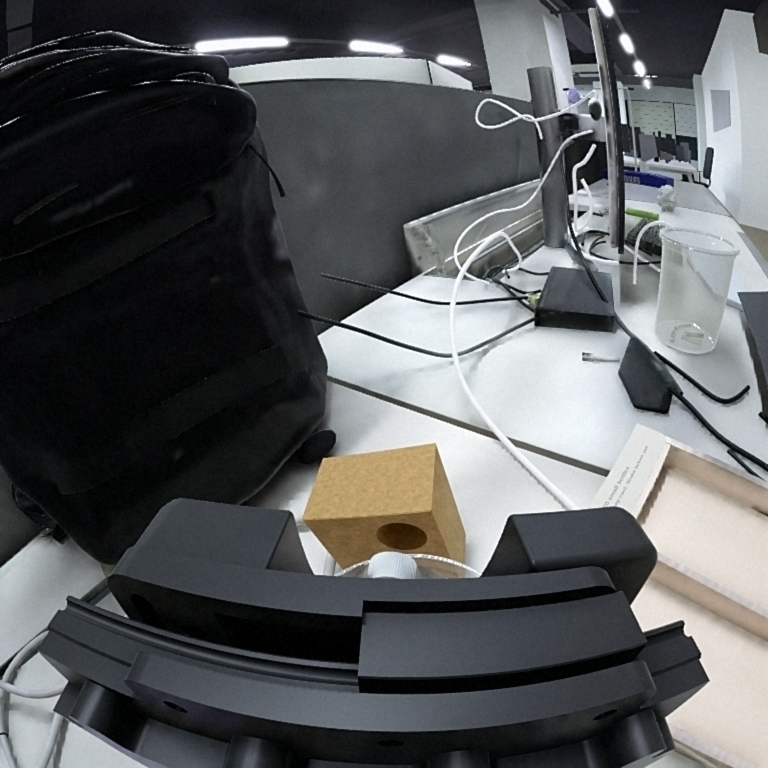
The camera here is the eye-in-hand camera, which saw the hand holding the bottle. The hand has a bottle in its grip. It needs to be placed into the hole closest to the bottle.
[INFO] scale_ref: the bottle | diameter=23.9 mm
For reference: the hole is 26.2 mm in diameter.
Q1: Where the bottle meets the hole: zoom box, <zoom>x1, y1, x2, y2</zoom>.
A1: <zoom>340, 460, 480, 600</zoom>
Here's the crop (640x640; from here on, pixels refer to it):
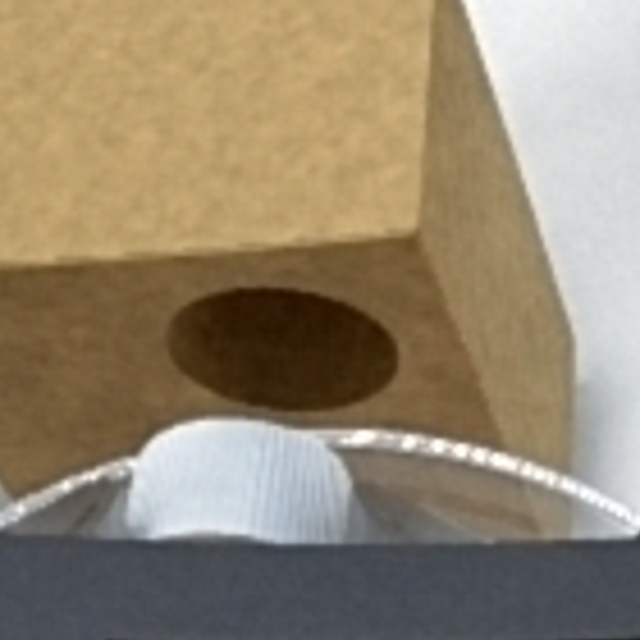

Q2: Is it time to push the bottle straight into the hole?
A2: No. Swing the bottle's rear end 6° away from the camera, pivoting on its leading end. Shift the bottle 2.1 mm right and 13.4 mm away from the camera. Then slide it straight in.

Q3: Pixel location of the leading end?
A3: (243,476)

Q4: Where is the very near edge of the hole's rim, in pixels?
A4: (291,289)

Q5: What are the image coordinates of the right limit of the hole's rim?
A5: (398,366)

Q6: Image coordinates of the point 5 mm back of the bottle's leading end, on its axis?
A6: (238,518)

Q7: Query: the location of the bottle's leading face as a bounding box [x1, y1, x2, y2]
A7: [136, 414, 352, 532]

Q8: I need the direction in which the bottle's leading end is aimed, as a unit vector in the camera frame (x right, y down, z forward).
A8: [0.12, -0.48, 0.87]

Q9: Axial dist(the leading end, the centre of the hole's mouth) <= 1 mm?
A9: No

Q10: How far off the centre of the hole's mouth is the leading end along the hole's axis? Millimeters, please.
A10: 23.4 mm

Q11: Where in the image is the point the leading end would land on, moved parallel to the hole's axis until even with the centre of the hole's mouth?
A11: (272,285)
